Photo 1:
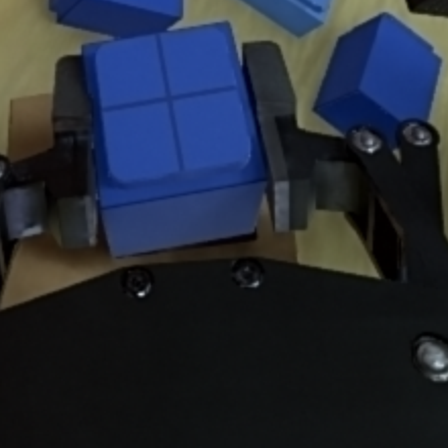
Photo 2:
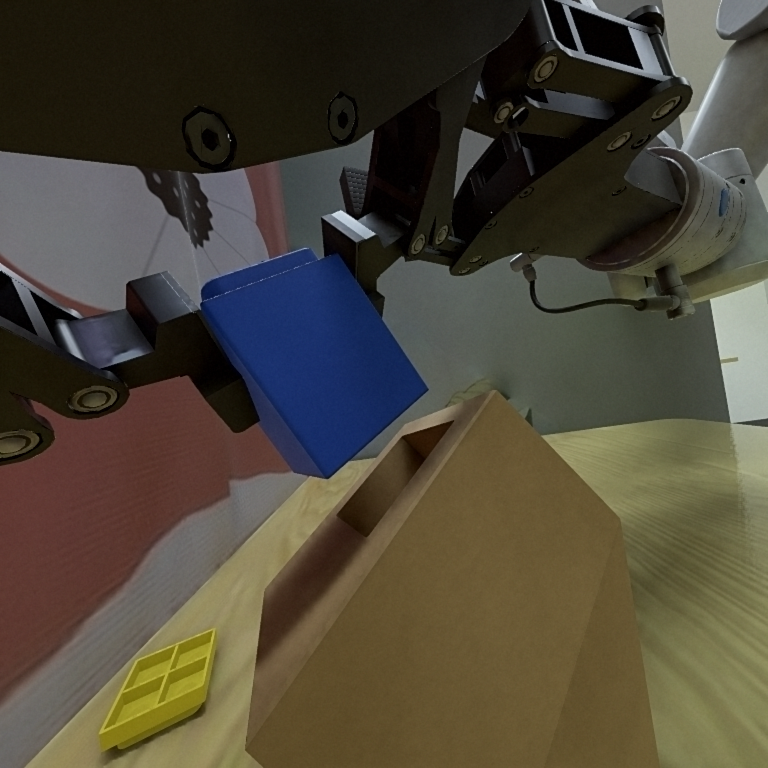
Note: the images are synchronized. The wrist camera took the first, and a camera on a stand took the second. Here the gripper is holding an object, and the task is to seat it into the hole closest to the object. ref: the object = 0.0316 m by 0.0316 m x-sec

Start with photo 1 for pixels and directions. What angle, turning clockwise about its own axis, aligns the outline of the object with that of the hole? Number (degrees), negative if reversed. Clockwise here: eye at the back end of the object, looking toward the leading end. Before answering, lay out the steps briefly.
Across its leading end, its midline runs from (102, 180) to (238, 156)
Matched to the hole, that would run from (102, 174) to (239, 162)
So it's rolled about 5° counterclockwise
Answer: +5
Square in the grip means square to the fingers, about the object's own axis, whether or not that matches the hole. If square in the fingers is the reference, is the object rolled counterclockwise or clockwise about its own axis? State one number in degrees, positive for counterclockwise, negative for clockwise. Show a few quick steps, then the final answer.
Across its leading end, its midline runs from (102, 180) to (238, 156)
Square in the fingers, that would run from (102, 173) to (239, 163)
So it's rolled about 5° counterclockwise
Answer: +5
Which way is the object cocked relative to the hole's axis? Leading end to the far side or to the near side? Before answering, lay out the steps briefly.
If it were straight, the object would be seen about 24° from end-on
It's seen about 16° from end-on
Its back end leans 24 - 16 = 8° to the near side, so its leading end points to the far side
Answer: far side
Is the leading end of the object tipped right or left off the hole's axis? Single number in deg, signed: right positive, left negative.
-6
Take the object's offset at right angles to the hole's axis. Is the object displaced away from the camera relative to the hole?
No
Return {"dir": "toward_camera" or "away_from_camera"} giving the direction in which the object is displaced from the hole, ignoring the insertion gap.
{"dir": "toward_camera"}
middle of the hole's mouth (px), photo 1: (178, 174)
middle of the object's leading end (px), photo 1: (170, 168)
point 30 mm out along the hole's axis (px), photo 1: (158, 118)
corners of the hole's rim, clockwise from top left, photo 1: (108, 118), (235, 100), (258, 240), (114, 258)
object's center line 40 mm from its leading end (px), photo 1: (169, 104)
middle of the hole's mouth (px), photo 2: (389, 472)
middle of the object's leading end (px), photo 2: (357, 434)
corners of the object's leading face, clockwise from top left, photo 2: (293, 473), (372, 409), (430, 388), (328, 480)
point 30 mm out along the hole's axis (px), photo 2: (312, 394)
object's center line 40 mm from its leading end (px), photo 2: (265, 303)
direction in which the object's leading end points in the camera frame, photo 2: [0.56, 0.82, 0.09]
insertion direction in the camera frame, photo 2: [0.70, 0.71, 0.03]
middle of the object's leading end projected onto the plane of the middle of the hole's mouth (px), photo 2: (395, 472)
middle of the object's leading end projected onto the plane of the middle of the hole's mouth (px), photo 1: (179, 193)
